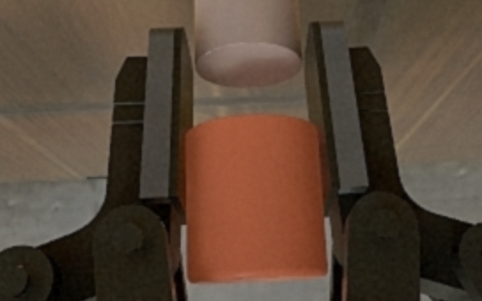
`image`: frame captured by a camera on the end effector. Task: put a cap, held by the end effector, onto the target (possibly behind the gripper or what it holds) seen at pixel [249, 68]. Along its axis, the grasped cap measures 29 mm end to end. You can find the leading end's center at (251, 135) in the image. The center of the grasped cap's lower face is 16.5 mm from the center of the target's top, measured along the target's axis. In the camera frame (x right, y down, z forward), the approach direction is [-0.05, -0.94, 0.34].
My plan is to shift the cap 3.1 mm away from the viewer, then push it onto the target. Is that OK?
Yes. It's already straight, so go ahead.

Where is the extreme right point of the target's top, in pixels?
(303, 65)

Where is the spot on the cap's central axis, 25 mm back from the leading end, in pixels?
(257, 260)

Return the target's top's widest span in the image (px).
109 px

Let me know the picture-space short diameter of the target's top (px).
45 px

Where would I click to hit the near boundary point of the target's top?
(248, 43)

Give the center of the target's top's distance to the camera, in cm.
12.2 cm
